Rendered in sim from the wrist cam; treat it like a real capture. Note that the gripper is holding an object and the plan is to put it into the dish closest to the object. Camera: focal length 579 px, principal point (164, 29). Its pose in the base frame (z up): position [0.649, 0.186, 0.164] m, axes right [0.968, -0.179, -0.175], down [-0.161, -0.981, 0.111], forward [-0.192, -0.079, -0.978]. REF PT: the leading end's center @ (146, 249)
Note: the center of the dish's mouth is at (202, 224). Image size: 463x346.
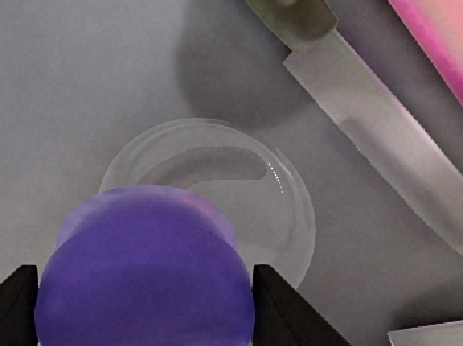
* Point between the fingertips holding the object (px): (145, 290)
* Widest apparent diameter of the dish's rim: 211 px
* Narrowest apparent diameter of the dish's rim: 194 px
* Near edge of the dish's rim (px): (234, 129)
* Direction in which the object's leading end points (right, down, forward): [-0.01, -0.49, 0.87]
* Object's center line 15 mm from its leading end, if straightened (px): (129, 289)
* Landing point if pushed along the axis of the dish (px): (174, 182)

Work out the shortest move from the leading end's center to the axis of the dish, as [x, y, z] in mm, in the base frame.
[5.4, -12.5, 0.0]

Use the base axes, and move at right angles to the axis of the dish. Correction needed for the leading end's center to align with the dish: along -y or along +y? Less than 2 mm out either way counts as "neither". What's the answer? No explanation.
-y

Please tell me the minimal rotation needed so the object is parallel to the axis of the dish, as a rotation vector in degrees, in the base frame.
[-25, -6, 0]

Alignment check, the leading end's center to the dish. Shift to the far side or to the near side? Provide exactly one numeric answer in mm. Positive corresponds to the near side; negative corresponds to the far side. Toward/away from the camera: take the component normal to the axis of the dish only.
-8.6

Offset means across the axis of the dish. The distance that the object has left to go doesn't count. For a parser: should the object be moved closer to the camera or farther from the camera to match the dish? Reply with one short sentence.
It should be moved farther from the camera.

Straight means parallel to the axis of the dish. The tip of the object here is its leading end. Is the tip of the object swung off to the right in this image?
No.

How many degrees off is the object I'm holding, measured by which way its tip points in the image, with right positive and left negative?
-16.3°

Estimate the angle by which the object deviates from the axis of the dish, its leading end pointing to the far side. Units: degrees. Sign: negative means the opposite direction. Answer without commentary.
-19.7

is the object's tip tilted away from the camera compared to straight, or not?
no

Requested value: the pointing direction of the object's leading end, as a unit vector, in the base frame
[-0.10, 0.42, -0.90]

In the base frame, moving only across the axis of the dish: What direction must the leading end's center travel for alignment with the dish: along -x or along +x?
+x
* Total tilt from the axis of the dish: 25.4 deg
